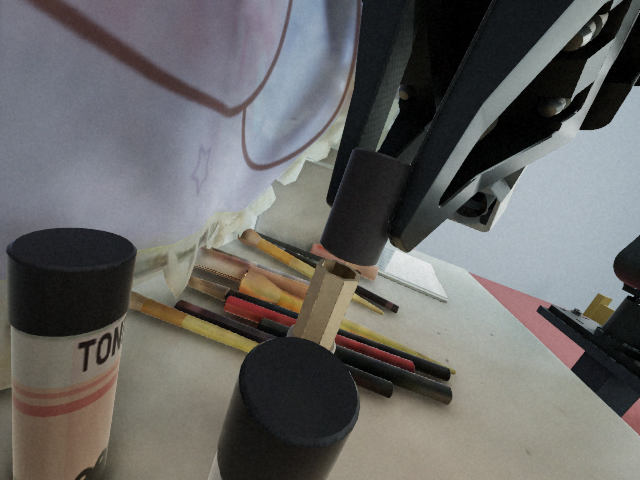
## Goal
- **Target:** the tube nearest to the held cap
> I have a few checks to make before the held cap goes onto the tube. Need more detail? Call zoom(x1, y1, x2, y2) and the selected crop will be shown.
zoom(260, 140, 450, 330)
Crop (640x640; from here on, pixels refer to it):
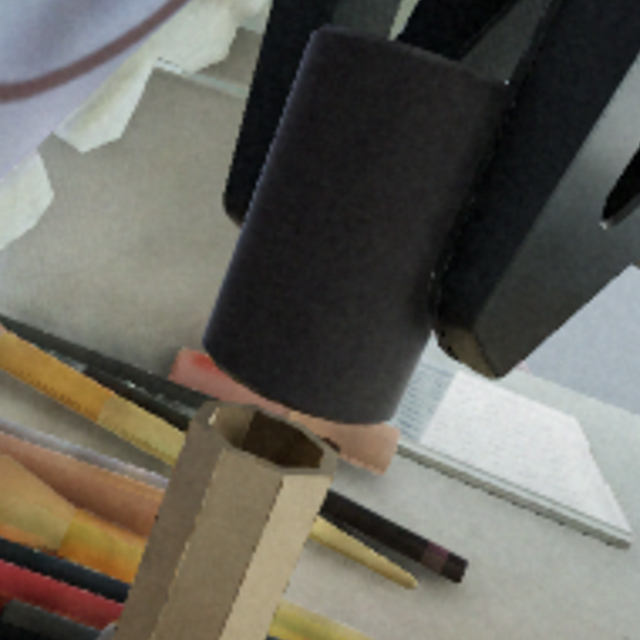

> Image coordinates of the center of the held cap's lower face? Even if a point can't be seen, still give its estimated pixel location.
(296, 380)

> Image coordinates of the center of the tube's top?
(268, 436)

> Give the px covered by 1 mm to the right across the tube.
11.2

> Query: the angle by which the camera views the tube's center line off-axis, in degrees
69°

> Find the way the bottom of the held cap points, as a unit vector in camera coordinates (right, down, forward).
[-0.33, 0.91, 0.27]

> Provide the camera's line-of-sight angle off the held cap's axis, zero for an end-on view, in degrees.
74°

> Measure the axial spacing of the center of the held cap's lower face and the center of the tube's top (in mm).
5 mm

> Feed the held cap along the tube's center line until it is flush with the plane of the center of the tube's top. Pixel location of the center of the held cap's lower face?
(275, 432)

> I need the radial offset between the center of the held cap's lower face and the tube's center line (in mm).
2 mm
